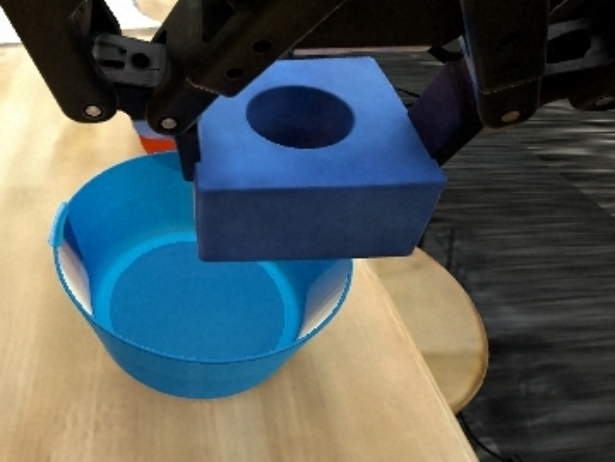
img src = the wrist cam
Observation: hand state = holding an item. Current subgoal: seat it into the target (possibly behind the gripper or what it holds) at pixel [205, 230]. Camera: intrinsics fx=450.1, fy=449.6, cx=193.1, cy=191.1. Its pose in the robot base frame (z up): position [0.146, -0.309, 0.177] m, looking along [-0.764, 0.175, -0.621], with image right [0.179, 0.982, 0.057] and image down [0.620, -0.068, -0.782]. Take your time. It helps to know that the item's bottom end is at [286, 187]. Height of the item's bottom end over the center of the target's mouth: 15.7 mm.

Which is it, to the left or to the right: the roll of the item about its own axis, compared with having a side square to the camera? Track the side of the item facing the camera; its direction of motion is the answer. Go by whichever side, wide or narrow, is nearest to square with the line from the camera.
Right
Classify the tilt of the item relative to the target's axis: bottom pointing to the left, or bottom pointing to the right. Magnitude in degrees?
4° right
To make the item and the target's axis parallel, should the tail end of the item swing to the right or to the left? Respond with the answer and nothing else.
Right
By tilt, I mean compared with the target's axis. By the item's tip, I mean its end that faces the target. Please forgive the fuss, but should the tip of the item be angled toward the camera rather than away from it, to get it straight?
Yes
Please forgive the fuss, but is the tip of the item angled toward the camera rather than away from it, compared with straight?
No
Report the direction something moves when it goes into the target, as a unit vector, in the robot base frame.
[0.00, 0.00, -1.00]
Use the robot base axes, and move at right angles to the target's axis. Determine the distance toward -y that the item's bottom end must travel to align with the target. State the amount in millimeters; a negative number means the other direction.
34.0
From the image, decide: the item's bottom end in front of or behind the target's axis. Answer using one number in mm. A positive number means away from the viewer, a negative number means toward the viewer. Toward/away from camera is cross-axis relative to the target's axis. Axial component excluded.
17.5
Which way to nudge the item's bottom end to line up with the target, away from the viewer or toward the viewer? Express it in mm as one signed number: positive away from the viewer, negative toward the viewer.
-17.5
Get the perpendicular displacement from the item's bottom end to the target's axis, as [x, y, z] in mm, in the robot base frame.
[5.3, -34.0, 0.0]
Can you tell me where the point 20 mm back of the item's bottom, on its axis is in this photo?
[291, 149]
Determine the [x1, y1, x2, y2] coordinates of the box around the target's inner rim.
[60, 153, 348, 359]
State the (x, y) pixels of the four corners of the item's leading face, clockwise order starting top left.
[191, 134], [354, 129], [413, 259], [193, 265]
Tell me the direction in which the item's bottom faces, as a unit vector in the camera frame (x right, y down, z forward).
[0.03, 0.72, 0.70]
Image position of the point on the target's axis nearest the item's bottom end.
[208, 201]
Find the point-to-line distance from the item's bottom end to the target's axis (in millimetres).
34.4
